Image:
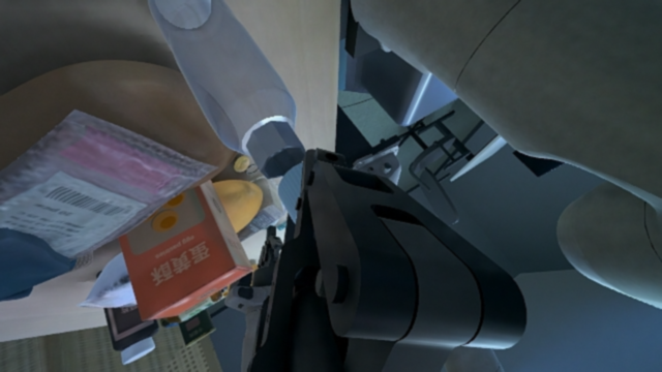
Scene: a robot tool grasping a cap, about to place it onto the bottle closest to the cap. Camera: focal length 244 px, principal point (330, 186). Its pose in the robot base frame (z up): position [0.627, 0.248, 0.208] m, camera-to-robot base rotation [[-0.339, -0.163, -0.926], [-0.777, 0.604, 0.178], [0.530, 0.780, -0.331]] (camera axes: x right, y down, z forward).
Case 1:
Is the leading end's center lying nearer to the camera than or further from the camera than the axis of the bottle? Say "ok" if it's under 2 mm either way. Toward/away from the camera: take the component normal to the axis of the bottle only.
Further
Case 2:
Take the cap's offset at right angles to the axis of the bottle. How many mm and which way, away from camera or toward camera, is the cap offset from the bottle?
12 mm away from the camera.
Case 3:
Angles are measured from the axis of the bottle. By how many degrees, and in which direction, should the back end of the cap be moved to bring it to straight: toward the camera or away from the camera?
15°, away from the camera
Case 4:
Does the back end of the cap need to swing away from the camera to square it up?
Yes
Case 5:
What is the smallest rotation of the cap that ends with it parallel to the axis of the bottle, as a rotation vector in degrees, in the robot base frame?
[-4, -15, 0]
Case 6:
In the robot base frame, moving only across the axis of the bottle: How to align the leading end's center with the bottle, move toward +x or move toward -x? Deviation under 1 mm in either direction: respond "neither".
+x
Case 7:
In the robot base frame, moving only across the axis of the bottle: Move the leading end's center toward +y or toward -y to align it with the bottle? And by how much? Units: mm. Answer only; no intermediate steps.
0 mm
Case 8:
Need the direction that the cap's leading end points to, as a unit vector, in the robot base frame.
[-0.25, 0.07, -0.97]
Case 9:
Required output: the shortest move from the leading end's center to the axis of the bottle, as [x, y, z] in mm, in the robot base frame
[12.6, 0.0, 0.0]
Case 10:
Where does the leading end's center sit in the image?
(305, 182)
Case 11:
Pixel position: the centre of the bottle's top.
(284, 162)
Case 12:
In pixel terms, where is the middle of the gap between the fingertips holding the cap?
(314, 191)
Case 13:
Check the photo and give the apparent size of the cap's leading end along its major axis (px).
58
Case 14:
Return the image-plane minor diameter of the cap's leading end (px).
37
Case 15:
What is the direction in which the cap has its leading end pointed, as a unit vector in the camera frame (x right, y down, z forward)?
[-0.48, -0.67, 0.57]
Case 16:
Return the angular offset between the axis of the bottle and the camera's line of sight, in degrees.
60
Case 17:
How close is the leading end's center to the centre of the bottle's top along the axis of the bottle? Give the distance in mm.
11 mm
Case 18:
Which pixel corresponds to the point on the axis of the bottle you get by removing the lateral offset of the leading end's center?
(294, 178)
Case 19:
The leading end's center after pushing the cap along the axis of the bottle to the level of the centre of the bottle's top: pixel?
(295, 168)
